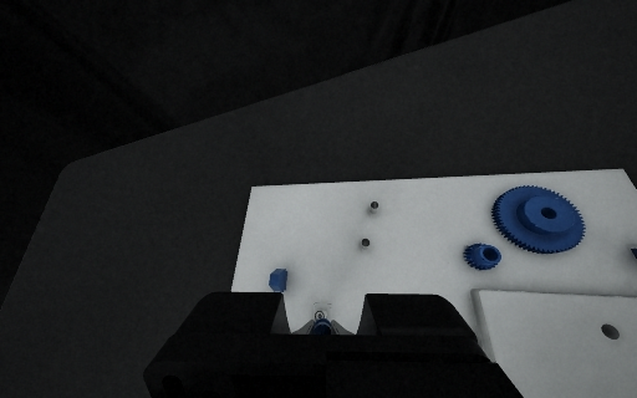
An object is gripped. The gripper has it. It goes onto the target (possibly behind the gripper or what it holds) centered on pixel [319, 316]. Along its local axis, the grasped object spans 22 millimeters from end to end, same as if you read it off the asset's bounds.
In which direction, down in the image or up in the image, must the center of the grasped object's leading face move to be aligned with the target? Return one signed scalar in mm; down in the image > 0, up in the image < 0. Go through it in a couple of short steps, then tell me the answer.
Leading end at (322, 328), target at (319, 316)
Gap along the axis ≈ 21.8 mm
Pushed straight on, it lands at (327, 323)
Its miss has a component of 6.9 px down in the image
Scale that way ≈ 1.34 px/mm
Offset = 6.9 / 1.34 = 5.1 mm
=> -5.1

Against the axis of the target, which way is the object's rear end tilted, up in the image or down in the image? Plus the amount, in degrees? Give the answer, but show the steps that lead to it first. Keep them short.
Leading end at (322, 328)
10 mm back along its center line: (322, 332)
If it were straight, that would be at (320, 331)
The difference has a component of 1.5 px down in the image
At about 1.67 px/mm, that's 1.5 / 1.67 = 0.9 mm
Its rear end leans asin(0.9 / 10) = 5° that way, so its leading end points up in the image
=> down, 5°

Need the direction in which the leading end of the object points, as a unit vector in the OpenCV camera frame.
[0.03, 0.31, 0.95]

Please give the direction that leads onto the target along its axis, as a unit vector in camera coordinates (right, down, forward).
[0.19, 0.39, 0.90]
